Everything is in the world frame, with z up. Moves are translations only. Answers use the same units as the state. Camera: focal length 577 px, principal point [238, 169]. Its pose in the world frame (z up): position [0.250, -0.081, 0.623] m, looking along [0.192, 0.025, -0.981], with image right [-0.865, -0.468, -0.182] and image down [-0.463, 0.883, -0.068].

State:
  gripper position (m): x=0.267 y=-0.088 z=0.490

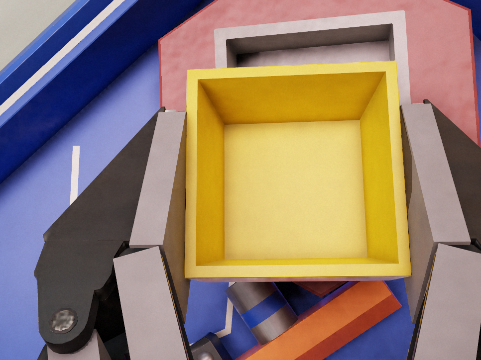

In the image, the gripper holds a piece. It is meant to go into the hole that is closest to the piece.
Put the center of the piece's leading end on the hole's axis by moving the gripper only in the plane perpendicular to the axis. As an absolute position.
x=0.274 y=-0.110 z=0.490
